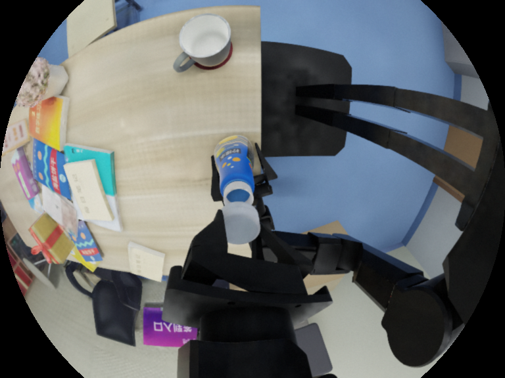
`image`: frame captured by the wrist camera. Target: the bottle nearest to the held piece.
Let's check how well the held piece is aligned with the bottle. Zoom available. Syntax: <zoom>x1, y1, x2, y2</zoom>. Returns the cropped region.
<zoom>190, 170, 290, 270</zoom>
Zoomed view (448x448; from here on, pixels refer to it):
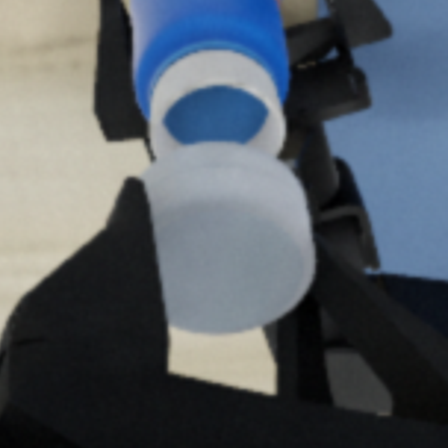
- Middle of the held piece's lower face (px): (216, 213)
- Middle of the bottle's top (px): (217, 136)
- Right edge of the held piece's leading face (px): (305, 205)
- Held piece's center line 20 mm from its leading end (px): (220, 274)
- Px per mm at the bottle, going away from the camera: 3.2
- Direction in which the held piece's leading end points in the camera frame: [-0.11, -0.50, 0.86]
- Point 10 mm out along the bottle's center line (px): (220, 158)
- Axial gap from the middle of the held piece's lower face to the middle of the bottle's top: 28.6 mm
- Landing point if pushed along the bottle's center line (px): (209, 144)
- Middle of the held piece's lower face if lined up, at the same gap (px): (225, 205)

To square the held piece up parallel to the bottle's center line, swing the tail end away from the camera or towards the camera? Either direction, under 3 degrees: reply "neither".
neither

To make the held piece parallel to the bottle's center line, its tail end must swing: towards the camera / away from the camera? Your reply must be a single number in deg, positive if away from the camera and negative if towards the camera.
-1

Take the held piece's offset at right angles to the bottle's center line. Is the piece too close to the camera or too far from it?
Too far

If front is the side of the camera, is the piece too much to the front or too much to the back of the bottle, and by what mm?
Too much to the back, 2.2 mm.

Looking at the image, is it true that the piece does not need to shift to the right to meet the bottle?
No
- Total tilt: 1 degree
